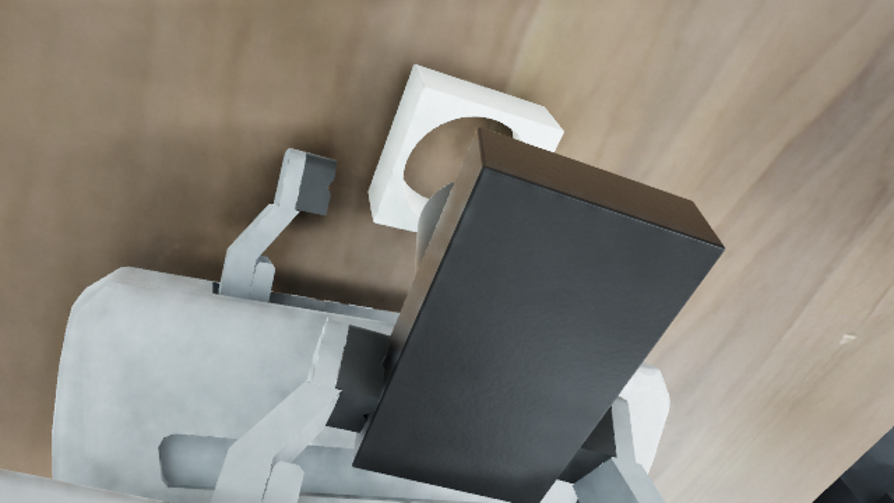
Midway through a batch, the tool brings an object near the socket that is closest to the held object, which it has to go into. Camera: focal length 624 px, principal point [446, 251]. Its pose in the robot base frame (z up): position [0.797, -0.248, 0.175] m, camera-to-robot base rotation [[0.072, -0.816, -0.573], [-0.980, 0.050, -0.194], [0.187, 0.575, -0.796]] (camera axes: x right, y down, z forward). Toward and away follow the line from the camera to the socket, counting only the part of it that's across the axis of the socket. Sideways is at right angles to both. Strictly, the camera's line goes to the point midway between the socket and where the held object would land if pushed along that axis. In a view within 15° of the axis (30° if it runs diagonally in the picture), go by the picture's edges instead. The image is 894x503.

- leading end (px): [478, 230]
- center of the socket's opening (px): [467, 177]
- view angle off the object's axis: 32°
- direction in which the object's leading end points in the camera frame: [-0.01, -0.55, 0.83]
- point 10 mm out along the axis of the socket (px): [474, 193]
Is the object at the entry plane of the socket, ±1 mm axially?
no
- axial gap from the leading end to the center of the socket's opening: 22.1 mm
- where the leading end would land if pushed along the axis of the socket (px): [463, 192]
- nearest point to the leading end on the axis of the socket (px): [483, 214]
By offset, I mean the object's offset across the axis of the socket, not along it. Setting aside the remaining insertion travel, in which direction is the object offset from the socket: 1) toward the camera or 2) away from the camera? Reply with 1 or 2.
2
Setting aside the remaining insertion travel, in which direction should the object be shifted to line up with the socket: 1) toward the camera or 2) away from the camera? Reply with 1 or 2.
1
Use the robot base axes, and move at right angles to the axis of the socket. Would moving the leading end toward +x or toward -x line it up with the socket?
+x
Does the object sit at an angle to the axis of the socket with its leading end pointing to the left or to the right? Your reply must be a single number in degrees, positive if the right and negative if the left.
9
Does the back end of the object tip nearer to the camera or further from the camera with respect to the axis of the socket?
nearer
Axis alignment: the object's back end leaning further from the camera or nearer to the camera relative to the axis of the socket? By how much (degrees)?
6° nearer
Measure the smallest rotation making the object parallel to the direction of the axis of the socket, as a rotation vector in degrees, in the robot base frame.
[11, -2, 0]
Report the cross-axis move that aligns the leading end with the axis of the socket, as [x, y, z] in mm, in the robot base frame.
[5.5, -0.9, 0.0]
